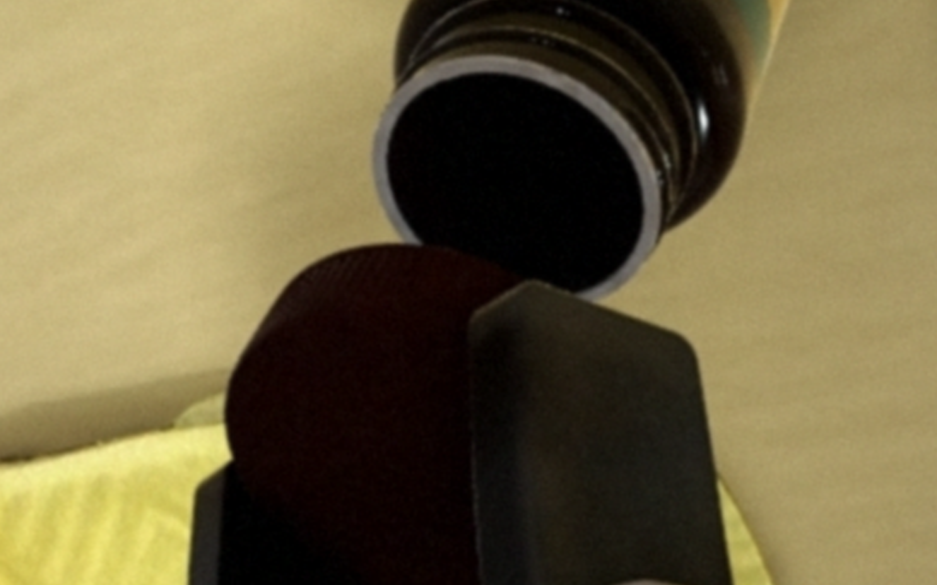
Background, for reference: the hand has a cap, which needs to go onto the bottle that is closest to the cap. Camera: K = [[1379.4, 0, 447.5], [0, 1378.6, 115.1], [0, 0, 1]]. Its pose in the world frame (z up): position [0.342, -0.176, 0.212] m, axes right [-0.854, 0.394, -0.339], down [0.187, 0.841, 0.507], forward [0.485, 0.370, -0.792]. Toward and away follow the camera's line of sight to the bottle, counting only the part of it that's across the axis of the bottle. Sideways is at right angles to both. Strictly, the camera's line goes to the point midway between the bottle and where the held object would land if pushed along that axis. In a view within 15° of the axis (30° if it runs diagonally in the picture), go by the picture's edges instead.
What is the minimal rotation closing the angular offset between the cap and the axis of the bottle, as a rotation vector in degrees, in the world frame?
[0, -1, 0]
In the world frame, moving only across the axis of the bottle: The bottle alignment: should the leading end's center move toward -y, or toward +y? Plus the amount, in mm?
-y, 6.6 mm
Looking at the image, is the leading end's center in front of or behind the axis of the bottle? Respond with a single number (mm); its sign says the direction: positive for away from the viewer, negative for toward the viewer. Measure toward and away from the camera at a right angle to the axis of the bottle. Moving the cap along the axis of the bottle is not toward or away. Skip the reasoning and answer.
4.3
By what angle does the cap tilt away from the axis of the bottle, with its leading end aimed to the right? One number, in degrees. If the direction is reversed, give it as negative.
0
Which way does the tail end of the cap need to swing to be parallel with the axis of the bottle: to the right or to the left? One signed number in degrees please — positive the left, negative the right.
0
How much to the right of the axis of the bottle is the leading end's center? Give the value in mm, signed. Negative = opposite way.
5.1
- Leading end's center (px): (449, 407)
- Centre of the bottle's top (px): (510, 191)
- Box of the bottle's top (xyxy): [369, 58, 659, 312]
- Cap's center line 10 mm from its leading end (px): (413, 479)
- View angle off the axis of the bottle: 39°
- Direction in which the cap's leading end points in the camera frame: [0.35, -0.52, 0.78]
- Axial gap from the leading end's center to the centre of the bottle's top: 29.8 mm
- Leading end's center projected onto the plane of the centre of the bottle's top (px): (535, 236)
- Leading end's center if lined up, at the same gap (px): (418, 357)
